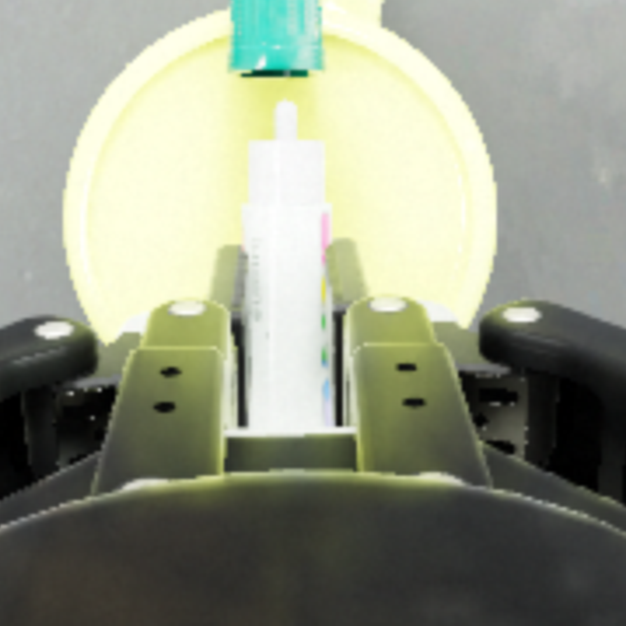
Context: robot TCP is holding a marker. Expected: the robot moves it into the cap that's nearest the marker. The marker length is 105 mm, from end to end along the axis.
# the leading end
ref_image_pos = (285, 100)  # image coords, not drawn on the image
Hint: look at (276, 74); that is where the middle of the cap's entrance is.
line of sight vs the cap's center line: 85°
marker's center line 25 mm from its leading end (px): (288, 238)
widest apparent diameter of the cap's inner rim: 81 px
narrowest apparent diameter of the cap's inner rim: 8 px
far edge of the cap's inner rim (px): (276, 78)
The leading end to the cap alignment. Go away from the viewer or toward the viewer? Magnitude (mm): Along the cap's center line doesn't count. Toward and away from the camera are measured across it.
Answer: Can't tell exactly from this view: somewhere between 17.0 mm toward and 11.0 mm away. I'd look again from closer, or from another side.
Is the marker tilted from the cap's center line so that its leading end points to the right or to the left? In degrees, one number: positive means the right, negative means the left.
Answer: 0
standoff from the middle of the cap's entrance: 4.9 mm
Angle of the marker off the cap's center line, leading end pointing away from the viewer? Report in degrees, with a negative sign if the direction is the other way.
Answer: 0
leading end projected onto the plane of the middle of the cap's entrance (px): (285, 73)
